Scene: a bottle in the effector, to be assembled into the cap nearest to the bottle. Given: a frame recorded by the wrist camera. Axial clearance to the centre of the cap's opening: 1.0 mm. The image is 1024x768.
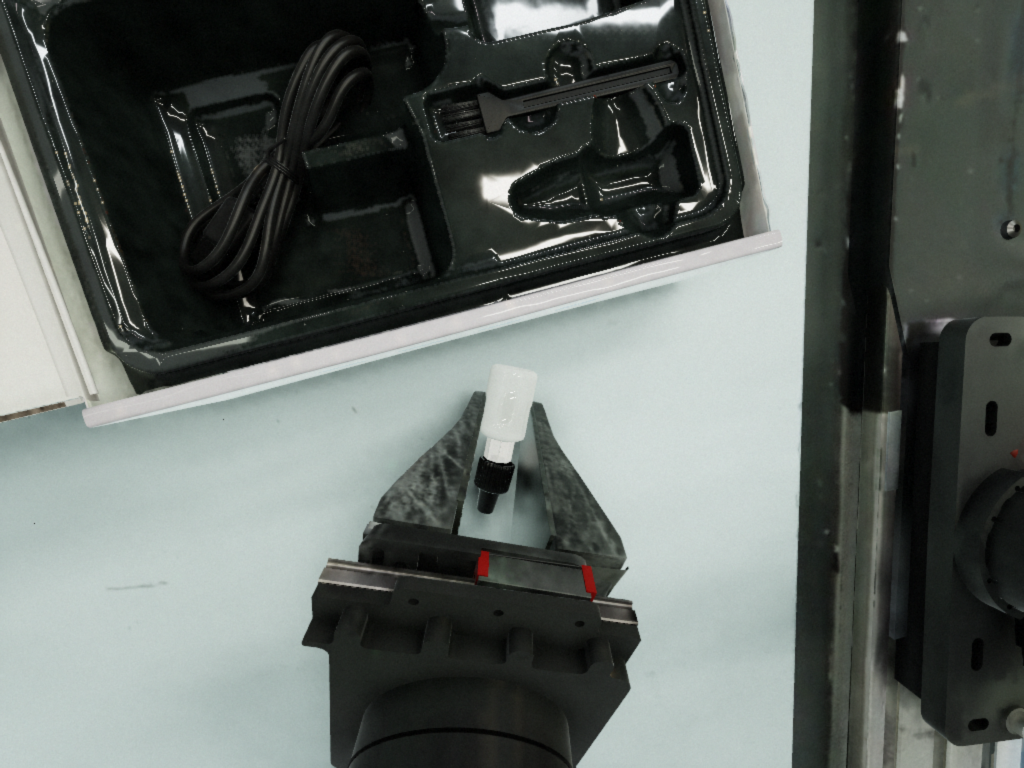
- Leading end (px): (497, 458)
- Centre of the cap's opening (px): (497, 460)
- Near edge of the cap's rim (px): (496, 464)
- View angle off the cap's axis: 76 degrees
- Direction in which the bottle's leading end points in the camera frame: [-0.19, 0.98, 0.10]
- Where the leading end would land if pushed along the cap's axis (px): (496, 460)
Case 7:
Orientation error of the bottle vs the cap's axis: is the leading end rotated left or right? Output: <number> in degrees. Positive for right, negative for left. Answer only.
4
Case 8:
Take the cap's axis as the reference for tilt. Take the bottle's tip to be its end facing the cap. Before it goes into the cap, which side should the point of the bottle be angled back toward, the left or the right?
It should be angled back toward the left.
